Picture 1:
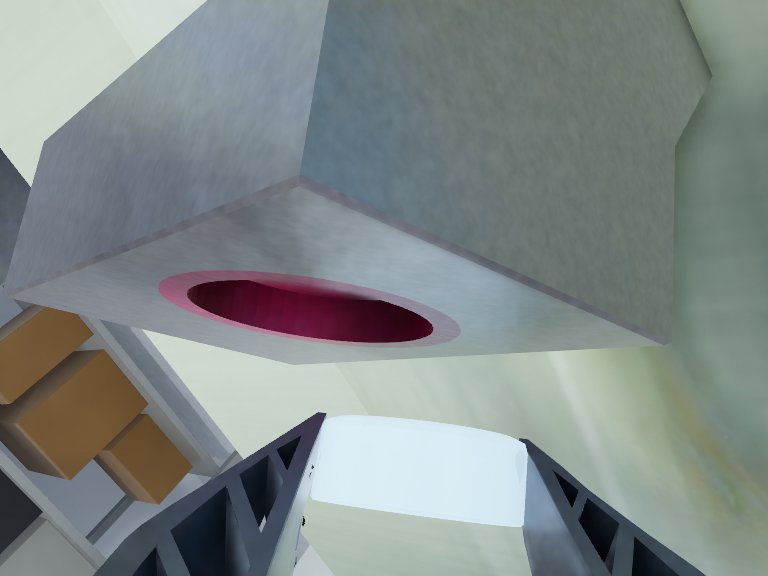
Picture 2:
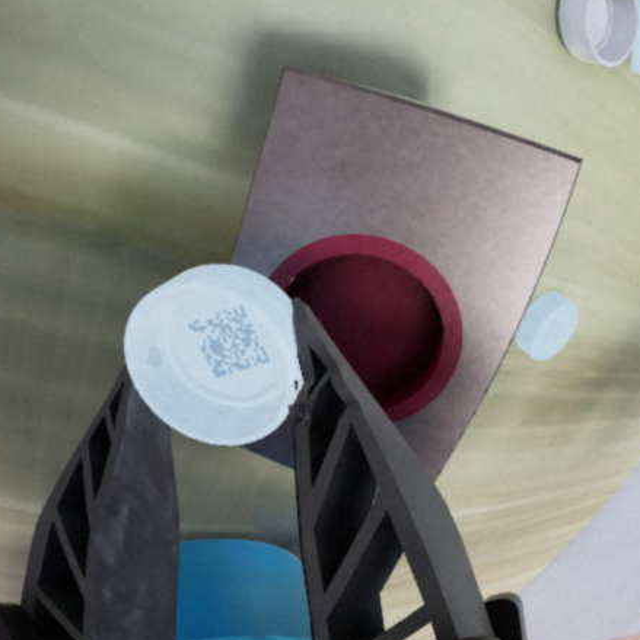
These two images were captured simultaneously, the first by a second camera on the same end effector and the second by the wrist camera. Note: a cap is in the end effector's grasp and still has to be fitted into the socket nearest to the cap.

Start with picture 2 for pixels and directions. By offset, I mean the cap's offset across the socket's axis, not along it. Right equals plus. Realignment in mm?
22 mm
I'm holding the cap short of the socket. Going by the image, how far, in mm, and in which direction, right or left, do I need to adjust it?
22 mm, right
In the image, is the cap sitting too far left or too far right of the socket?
Left
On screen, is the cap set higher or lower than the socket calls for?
higher
